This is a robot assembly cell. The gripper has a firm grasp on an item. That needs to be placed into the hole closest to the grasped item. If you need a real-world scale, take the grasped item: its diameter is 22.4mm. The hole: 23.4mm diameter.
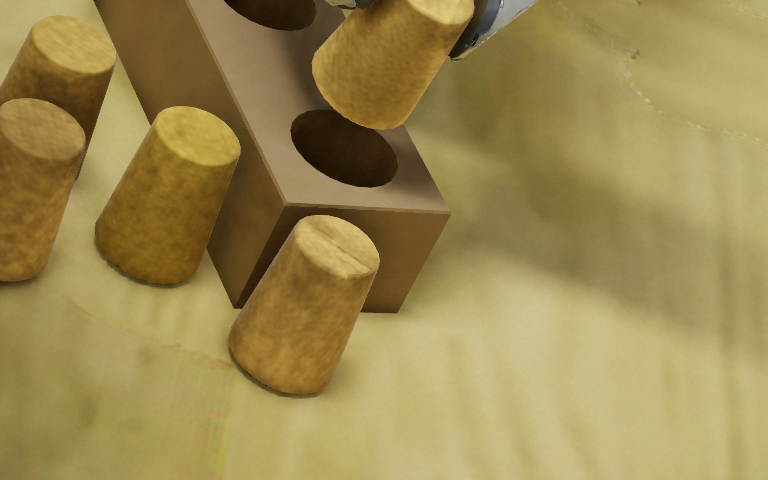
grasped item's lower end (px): (359, 87)
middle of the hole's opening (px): (344, 148)
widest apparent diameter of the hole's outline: 117 px
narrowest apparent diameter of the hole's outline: 65 px
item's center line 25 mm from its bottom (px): (422, 6)
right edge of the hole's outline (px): (396, 174)
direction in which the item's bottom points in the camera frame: [-0.49, 0.59, 0.64]
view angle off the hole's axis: 56°
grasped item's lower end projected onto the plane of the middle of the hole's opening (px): (332, 142)
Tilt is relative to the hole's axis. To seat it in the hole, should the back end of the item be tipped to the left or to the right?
left
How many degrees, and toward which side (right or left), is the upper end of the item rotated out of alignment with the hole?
9° to the right
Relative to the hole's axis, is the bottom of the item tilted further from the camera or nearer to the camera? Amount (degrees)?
further, 6°
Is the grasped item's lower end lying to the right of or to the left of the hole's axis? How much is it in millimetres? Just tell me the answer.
left, 3 mm
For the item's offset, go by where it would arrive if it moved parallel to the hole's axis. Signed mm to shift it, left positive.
-3 mm
